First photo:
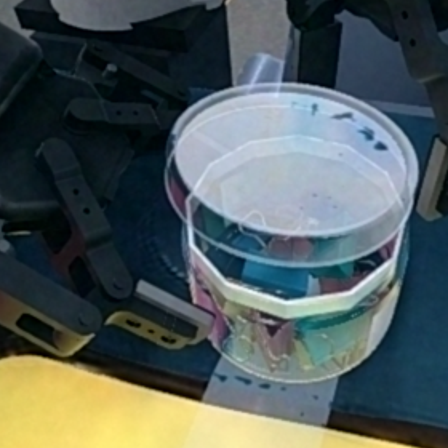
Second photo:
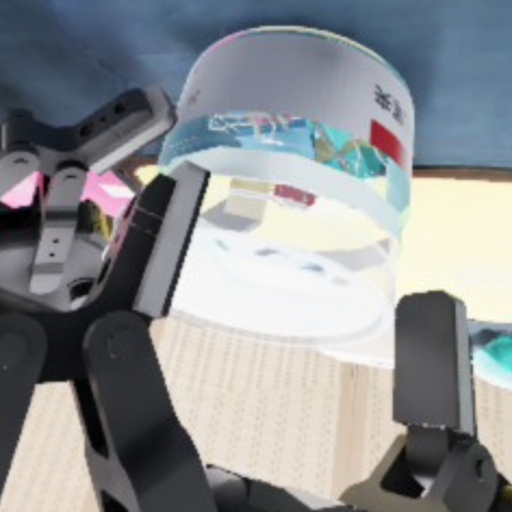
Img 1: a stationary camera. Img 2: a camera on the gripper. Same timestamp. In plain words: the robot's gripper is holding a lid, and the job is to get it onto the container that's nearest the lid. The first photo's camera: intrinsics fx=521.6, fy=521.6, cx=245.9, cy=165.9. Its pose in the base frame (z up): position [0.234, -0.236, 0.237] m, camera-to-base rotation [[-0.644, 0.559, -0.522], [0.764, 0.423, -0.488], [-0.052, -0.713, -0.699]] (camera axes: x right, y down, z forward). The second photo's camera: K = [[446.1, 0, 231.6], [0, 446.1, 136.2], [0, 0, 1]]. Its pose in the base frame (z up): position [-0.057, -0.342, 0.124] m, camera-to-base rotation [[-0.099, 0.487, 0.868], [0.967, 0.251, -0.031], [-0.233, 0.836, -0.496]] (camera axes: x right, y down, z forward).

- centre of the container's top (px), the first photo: [294, 207]
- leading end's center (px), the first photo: [288, 171]
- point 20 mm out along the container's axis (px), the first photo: [295, 174]
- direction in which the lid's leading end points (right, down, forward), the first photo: [-0.05, 0.77, 0.63]
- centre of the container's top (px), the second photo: [270, 233]
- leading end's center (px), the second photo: [248, 263]
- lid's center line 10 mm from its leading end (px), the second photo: [243, 290]
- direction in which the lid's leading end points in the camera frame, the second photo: [0.20, -0.77, 0.61]
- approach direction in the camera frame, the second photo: [0.23, -0.84, 0.50]
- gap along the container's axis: 14.9 mm
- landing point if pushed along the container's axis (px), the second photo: [256, 226]
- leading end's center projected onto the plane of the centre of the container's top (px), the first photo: [287, 195]

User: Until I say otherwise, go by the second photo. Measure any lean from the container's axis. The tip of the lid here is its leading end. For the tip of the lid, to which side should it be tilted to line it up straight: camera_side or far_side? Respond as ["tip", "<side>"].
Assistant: ["tip", "camera_side"]

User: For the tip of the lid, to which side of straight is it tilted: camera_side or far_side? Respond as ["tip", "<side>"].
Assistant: ["tip", "far_side"]

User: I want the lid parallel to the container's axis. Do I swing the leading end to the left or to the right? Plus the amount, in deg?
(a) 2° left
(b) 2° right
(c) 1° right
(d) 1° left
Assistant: b

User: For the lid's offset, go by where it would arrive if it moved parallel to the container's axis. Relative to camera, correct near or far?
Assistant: Far

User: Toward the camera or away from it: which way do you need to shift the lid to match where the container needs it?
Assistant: Away

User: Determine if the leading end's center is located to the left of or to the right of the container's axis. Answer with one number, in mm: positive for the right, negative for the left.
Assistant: -6.0

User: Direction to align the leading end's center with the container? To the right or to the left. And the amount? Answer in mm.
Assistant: right, 6.0 mm

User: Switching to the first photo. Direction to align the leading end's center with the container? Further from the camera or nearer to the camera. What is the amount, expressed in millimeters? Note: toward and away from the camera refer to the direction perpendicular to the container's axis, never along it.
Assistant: nearer, 6.7 mm

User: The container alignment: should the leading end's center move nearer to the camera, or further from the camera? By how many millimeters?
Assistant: nearer, 6.7 mm
